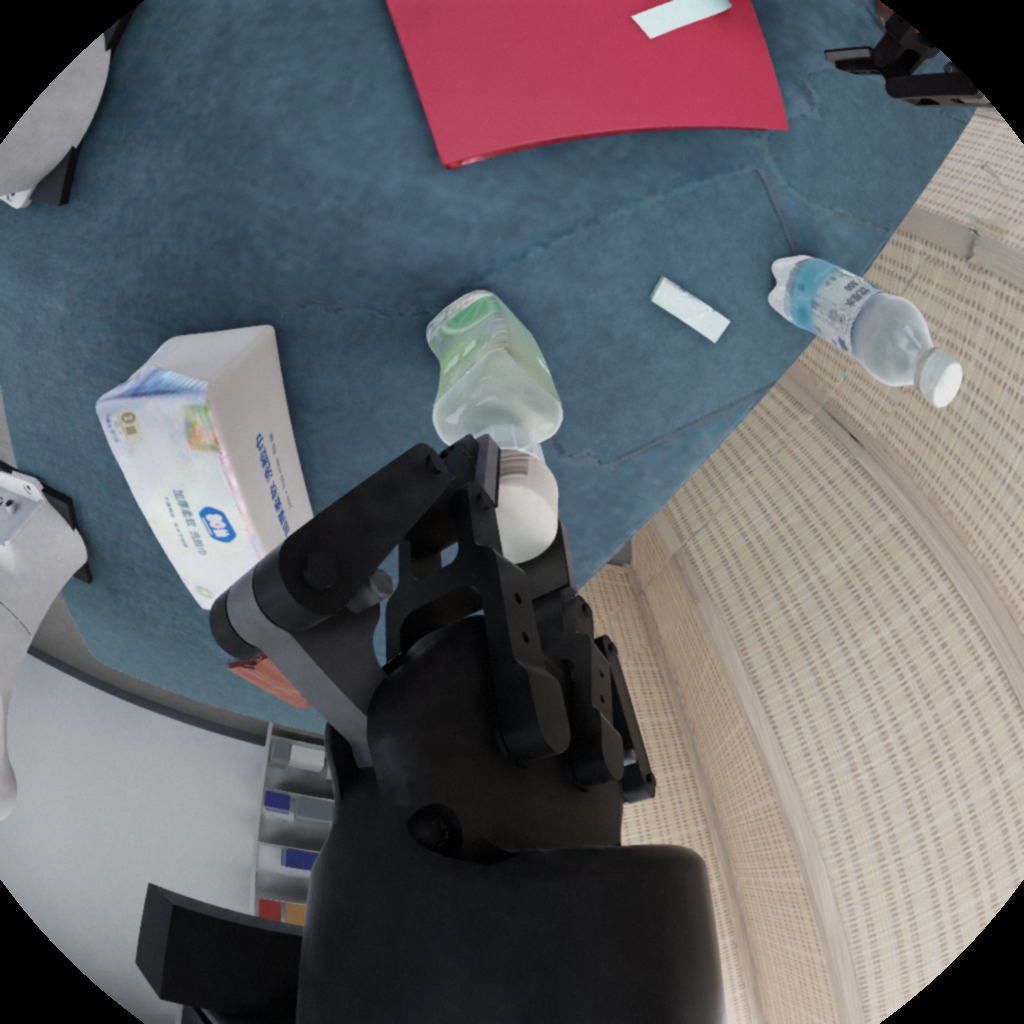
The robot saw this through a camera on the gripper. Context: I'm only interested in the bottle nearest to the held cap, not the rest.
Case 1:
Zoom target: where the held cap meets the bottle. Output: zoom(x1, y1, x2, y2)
zoom(390, 410, 570, 590)
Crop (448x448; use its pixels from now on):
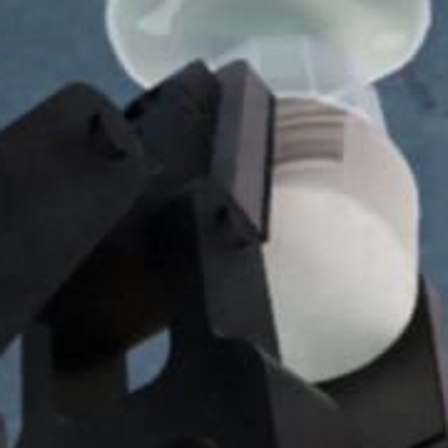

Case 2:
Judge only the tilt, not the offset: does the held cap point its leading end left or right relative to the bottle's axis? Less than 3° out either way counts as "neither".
Right

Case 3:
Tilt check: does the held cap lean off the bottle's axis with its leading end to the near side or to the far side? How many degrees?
5° to the far side

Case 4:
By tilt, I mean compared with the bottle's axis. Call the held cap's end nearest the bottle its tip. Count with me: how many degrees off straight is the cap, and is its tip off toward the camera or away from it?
5 degrees, away from the camera.
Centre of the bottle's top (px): (288, 176)
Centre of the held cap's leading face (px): (291, 207)
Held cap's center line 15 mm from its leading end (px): (283, 269)
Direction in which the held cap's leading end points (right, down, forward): [0.07, -0.62, 0.78]
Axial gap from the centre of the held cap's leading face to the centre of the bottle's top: 7.0 mm
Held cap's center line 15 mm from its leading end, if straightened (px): (299, 275)
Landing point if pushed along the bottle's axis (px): (287, 178)
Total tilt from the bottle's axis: 10°
